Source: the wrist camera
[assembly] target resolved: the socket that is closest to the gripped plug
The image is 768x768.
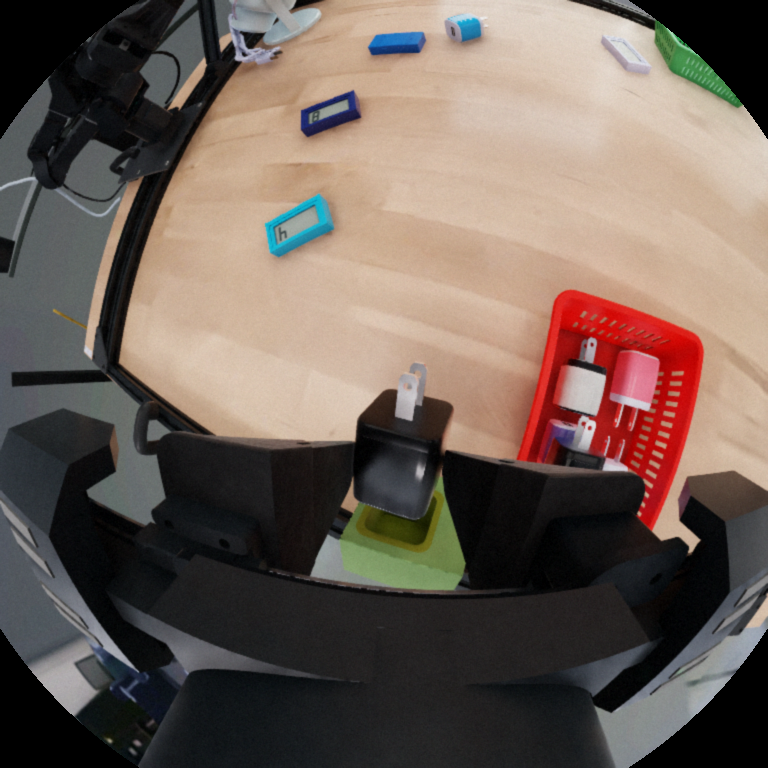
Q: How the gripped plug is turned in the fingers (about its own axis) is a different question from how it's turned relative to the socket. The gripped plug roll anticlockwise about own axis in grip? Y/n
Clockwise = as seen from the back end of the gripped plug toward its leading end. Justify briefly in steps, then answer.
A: Across its leading end, its midline runs from (366, 479) to (430, 498)
Square in the fingers, that would run from (364, 485) to (431, 492)
So it's rolled about 16° clockwise
Final answer: No
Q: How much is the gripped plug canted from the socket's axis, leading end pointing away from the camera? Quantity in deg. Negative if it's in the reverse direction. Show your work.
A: Leading end at (397, 489)
50 mm back along its center line: (413, 383)
If it were straight, that would be at (408, 393)
The difference has a component of 12.5 px further from the camera
At about 1.6 px/mm, that's 12.5 / 1.6 = 7.8 mm
Its back end leans asin(7.8 / 50) = 9° that way, so its leading end points nearer to the camera
Final answer: -9
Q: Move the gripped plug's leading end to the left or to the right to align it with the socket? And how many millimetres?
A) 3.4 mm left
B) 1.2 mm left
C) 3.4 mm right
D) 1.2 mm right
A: C
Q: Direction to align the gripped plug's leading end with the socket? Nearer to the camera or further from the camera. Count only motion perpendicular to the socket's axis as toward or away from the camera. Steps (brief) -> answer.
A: Leading end at (397, 489), socket at (402, 512)
Gap along the axis ≈ 33.9 mm
Pushed straight in, it lands at (393, 529)
Its miss has a component of 17.7 px nearer to the camera
Scale that way ≈ 1.57 px/mm
Offset = 17.7 / 1.57 = 11.3 mm
Final answer: Further
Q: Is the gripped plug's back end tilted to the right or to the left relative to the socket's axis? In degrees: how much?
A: 1 degree right
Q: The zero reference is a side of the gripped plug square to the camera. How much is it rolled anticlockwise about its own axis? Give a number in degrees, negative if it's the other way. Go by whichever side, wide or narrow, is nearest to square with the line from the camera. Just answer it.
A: -13
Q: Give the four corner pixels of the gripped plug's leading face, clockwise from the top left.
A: (379, 460), (438, 477), (420, 524), (351, 501)
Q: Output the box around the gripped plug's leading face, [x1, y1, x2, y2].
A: [351, 460, 438, 524]
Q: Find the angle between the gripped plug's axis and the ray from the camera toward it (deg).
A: 47
